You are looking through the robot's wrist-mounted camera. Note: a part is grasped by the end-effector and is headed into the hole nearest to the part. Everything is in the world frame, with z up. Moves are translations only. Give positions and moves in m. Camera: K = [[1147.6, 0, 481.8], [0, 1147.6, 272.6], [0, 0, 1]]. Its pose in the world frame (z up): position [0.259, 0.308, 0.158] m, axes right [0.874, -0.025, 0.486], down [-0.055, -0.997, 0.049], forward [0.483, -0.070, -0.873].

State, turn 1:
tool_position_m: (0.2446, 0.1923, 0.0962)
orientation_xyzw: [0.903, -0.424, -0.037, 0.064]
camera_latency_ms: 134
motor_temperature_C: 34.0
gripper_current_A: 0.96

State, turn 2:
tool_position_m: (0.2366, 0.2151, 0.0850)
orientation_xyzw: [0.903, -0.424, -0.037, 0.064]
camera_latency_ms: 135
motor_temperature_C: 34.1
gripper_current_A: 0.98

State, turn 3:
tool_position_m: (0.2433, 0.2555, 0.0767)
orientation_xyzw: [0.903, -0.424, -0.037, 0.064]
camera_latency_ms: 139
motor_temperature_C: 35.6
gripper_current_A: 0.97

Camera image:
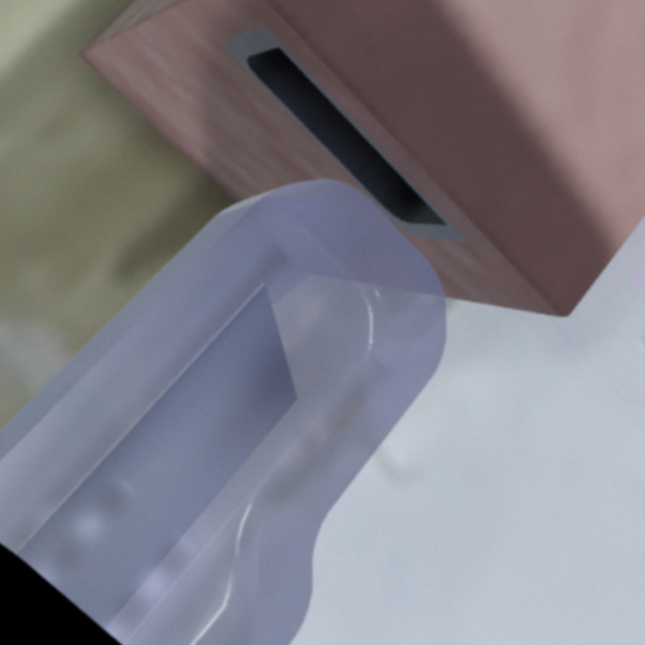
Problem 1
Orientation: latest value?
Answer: [0.903, -0.424, -0.037, 0.064]
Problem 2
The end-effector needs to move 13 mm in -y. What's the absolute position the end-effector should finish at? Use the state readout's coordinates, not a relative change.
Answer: (0.2433, 0.2425, 0.0767)
